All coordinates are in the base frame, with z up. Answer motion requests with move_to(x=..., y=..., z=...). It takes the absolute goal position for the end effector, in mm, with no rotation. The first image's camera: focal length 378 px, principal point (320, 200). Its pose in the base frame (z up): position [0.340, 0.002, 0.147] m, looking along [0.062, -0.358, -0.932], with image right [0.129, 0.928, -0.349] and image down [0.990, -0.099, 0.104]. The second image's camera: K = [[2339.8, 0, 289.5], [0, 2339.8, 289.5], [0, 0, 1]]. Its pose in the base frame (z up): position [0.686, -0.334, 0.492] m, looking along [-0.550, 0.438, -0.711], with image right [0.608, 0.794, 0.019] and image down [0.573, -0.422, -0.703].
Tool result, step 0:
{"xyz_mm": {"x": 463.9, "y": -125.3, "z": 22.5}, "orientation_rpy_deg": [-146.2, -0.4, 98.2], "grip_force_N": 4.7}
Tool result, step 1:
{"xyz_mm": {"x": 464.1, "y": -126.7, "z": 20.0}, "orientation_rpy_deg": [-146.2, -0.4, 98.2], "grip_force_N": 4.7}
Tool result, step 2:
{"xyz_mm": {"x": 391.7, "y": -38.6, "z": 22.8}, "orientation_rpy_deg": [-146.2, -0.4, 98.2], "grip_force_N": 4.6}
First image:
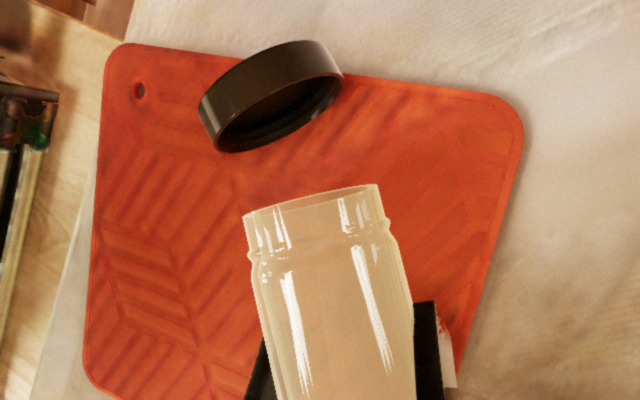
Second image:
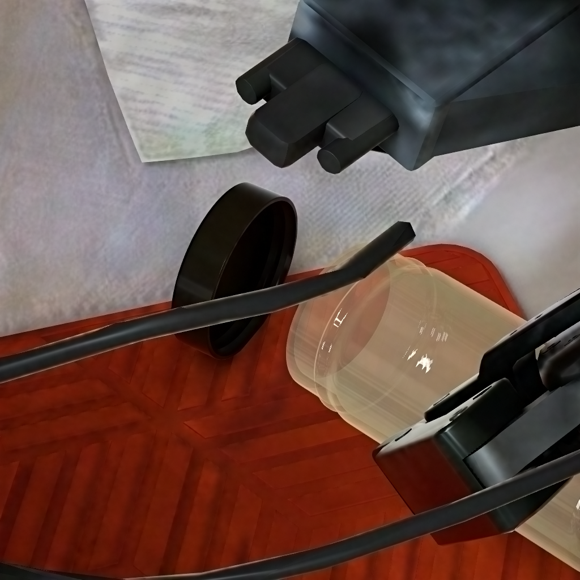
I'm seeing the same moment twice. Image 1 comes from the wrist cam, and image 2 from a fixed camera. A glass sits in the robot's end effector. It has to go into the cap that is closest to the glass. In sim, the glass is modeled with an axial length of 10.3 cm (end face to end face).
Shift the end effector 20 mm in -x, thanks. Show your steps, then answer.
Now at {"x": 391.7, "y": -38.6, "z": 22.8}
Move by {"x": -20.0, "y": 0.0, "z": 0.0}
x: 391.7 - 20.0 = 371.7
y: -38.6 + 0.0 = -38.6
z: 22.8 + 0.0 = 22.8
=> move_to(x=371.7, y=-38.6, z=22.8)
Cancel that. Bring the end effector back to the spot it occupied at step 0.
move_to(x=463.9, y=-125.3, z=22.5)
